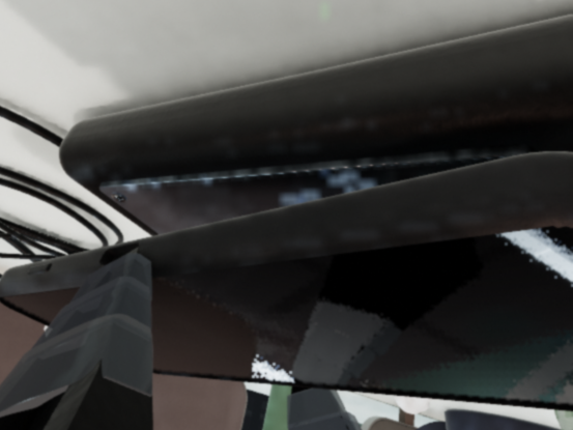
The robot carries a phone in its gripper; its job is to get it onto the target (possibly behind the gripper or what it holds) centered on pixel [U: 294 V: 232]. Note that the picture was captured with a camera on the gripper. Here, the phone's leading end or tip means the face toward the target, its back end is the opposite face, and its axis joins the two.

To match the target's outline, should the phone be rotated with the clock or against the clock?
with
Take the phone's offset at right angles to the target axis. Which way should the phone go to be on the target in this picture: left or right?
right
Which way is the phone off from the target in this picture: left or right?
left
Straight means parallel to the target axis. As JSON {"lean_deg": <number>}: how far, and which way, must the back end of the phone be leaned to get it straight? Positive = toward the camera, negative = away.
{"lean_deg": -7.8}
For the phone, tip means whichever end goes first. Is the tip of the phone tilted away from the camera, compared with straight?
Yes
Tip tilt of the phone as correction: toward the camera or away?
As correction, the tip should be tilted 7.8° toward the camera.
